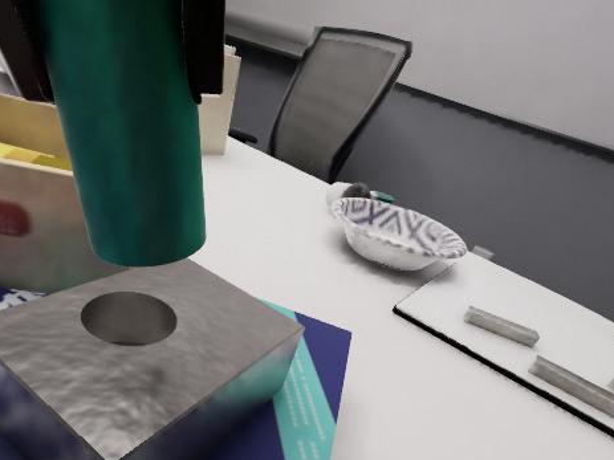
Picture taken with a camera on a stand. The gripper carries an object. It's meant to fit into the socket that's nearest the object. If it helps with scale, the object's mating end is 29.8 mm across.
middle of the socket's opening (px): (130, 316)
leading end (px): (150, 241)
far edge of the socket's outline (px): (133, 292)
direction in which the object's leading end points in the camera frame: [0.00, 0.81, 0.59]
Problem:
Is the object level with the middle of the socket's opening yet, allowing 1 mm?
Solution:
no
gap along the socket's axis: 37 mm
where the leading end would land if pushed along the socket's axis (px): (139, 348)
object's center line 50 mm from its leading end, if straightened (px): (174, 13)
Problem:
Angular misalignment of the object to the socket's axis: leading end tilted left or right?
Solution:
right
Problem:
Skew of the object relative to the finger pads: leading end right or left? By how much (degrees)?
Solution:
right, 1°
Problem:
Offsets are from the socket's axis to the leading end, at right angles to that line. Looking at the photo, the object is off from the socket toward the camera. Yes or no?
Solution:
Yes
